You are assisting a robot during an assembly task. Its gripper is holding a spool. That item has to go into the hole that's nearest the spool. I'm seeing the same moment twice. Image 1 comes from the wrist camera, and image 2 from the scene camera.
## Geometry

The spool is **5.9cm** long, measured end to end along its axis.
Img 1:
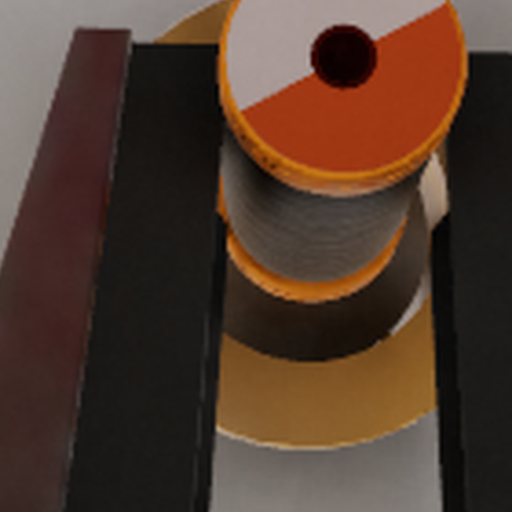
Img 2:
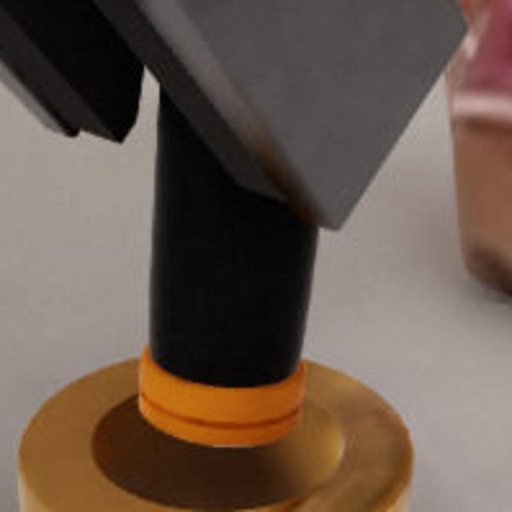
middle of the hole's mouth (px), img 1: (305, 213)
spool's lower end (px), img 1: (310, 210)
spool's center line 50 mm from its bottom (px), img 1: (337, 85)
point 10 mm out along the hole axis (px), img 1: (311, 203)
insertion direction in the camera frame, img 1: [-0.06, 0.12, 0.99]
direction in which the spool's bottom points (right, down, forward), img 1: [-0.05, 0.21, 0.98]
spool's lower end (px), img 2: (219, 412)
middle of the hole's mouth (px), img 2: (217, 441)
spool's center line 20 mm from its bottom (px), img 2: (235, 229)
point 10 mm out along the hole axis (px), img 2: (219, 358)
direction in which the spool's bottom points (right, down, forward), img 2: [-0.09, 0.83, 0.55]
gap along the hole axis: 0.004 m
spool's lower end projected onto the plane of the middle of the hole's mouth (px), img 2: (218, 442)
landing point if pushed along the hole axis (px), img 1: (308, 213)
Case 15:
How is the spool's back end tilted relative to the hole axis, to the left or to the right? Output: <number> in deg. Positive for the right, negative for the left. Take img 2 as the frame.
3
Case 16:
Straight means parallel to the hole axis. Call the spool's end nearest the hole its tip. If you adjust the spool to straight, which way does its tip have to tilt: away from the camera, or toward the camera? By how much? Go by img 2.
Away from the camera, 4 degrees
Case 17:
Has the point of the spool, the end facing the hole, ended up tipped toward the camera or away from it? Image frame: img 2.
Toward the camera
